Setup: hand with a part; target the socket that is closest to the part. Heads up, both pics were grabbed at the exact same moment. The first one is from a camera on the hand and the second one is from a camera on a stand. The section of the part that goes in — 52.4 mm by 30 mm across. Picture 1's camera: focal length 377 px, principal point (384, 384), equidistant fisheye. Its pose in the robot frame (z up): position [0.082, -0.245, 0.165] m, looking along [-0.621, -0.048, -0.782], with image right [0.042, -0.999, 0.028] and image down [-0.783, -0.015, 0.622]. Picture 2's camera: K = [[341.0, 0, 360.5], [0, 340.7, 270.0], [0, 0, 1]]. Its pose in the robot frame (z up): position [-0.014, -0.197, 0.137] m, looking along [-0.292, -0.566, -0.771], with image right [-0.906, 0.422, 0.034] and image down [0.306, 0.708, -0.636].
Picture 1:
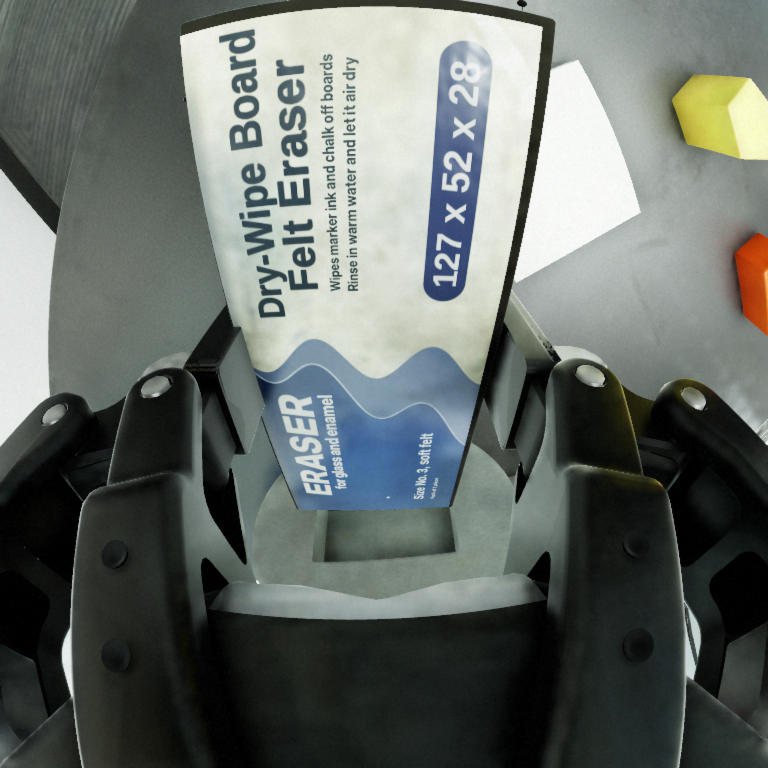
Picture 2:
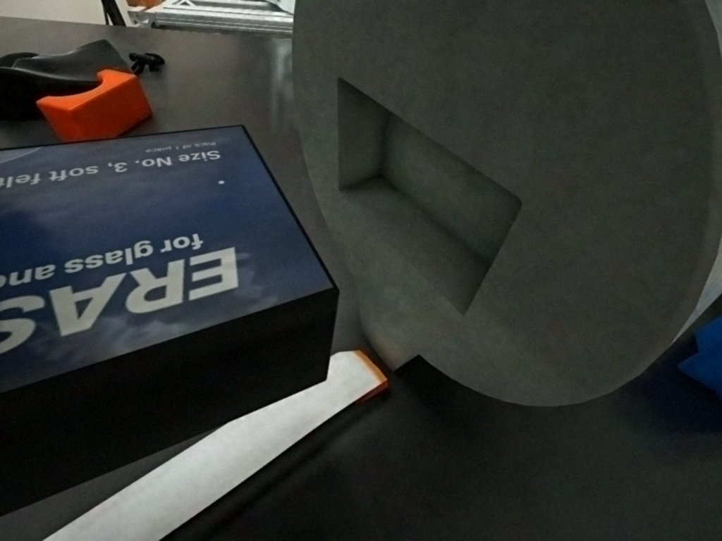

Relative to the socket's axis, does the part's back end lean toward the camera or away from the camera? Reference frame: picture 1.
toward

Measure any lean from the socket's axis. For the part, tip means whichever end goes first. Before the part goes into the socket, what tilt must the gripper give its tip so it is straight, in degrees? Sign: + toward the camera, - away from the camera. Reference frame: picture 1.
+8°

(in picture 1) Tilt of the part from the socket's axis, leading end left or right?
left

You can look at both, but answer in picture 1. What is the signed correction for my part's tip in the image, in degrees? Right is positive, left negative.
6°

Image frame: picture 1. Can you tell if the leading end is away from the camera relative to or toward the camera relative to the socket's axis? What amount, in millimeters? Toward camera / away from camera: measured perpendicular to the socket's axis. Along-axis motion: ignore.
away, 1.0 mm

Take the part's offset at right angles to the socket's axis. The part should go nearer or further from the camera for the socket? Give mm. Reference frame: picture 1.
Nearer, 1.0 mm.
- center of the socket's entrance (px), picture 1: (384, 520)
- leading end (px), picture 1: (374, 473)
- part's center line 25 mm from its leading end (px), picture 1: (373, 429)
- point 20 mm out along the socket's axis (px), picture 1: (377, 493)
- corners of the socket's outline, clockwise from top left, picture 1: (318, 490), (448, 478), (461, 551), (311, 562)
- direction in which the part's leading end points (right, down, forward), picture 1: [-0.01, 0.71, 0.71]
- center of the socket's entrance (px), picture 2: (399, 194)
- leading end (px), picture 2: (284, 245)
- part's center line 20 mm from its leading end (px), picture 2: (182, 269)
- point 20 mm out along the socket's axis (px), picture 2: (329, 223)
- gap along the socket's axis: 31.1 mm
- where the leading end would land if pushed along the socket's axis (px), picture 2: (398, 196)
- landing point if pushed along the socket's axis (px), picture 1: (384, 518)

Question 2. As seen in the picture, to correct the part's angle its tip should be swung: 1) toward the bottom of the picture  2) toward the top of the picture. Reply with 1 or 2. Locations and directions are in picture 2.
2
